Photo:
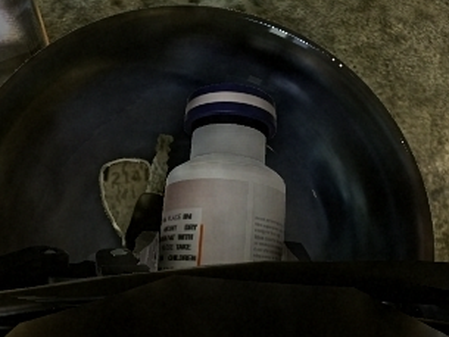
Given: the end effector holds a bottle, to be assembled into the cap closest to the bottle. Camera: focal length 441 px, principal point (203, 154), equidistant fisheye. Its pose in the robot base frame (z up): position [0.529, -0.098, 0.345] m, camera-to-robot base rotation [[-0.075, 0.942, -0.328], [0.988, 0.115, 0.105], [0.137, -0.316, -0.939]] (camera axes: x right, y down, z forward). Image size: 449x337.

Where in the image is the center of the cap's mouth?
(229, 131)

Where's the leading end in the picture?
(229, 138)

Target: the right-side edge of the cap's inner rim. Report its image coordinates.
(270, 133)

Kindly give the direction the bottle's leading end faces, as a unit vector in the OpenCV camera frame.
[0.08, -0.94, 0.32]

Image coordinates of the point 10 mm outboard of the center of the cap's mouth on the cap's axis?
(228, 152)

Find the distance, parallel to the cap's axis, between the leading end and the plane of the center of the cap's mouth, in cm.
0.3 cm

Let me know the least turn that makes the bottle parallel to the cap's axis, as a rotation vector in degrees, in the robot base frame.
[0, 0, 0]

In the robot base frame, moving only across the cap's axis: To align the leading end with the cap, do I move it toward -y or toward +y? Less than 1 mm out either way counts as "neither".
neither

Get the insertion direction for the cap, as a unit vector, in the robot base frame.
[-1.00, 0.00, 0.00]

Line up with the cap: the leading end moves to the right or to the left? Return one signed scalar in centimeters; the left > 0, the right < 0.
0.0
